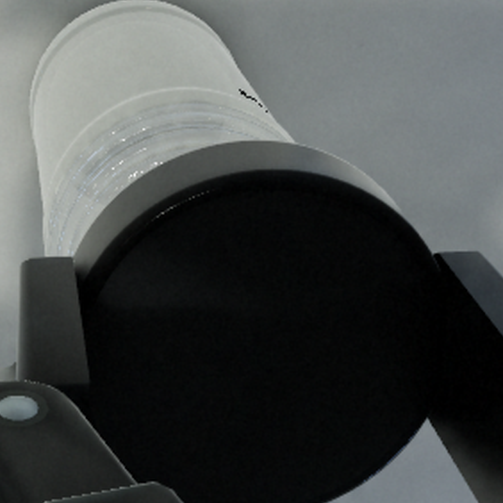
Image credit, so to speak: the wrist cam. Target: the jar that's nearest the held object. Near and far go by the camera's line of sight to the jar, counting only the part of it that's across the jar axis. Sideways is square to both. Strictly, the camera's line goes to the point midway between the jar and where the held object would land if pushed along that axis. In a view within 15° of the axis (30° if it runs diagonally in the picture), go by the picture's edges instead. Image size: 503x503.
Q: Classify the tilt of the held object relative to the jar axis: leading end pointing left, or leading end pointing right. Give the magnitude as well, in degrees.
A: 0°
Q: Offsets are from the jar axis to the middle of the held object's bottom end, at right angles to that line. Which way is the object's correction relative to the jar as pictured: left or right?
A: Left
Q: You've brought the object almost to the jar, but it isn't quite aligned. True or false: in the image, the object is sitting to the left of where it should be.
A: False
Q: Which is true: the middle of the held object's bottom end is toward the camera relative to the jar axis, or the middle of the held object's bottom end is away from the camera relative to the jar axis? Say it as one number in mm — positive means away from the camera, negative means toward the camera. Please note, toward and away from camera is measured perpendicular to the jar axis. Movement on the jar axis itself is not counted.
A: -6
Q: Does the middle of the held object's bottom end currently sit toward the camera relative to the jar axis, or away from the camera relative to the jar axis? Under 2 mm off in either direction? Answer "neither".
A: Toward
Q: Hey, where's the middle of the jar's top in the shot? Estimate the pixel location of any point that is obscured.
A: [201, 277]
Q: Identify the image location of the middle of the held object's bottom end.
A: [242, 315]
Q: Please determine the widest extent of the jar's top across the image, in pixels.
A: 271 px
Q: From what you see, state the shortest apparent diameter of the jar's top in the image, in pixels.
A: 243 px
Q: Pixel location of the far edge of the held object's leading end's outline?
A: [300, 459]
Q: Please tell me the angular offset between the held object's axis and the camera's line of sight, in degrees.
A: 27°
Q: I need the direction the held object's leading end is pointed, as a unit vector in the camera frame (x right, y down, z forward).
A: [-0.05, -0.42, 0.91]
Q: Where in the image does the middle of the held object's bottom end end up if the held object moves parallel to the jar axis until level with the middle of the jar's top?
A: [209, 237]
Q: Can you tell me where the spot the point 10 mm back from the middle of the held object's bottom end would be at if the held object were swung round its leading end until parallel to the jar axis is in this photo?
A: [256, 349]
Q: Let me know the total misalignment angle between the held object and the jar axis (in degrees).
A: 1°
